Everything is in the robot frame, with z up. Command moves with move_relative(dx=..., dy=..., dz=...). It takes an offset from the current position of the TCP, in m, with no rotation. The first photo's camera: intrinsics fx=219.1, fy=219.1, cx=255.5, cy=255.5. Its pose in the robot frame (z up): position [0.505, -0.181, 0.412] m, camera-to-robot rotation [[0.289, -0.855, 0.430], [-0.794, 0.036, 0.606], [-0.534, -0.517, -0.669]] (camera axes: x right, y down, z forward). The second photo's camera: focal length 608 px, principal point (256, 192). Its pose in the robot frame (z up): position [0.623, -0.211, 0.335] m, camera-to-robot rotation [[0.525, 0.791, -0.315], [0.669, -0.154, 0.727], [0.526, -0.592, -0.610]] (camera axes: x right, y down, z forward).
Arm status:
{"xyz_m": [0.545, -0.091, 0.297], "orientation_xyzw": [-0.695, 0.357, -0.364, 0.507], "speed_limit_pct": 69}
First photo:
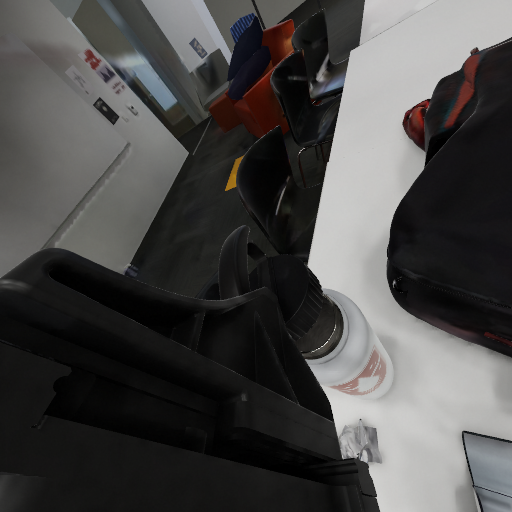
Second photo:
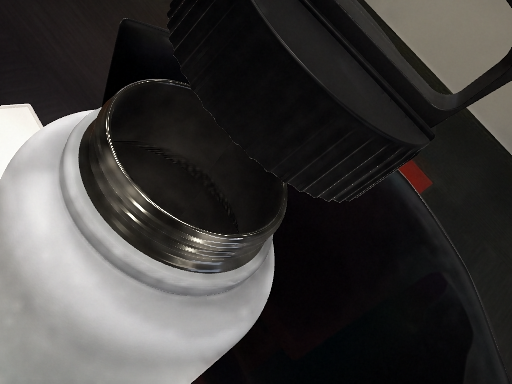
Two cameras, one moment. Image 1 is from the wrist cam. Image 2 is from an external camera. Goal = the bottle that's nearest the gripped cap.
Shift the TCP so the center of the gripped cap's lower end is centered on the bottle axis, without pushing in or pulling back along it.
move_relative(dx=-0.003, dy=-0.006, dz=0.000)
